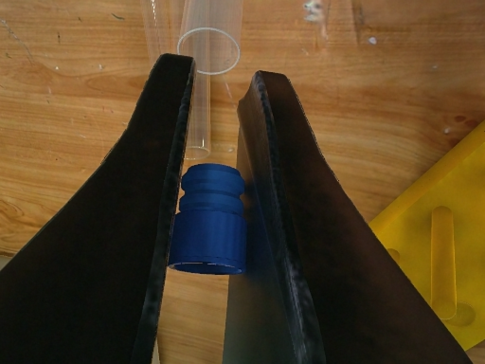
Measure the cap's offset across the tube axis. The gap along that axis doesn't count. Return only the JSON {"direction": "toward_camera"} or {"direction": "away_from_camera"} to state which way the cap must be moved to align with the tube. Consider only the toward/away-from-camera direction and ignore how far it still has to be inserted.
{"direction": "toward_camera"}

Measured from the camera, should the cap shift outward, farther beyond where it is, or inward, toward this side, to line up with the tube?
Inward

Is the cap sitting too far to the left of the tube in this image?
No

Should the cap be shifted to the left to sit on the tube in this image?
Yes

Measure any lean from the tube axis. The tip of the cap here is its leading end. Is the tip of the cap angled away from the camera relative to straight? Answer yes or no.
no

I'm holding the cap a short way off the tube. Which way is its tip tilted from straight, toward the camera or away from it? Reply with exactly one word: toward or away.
toward
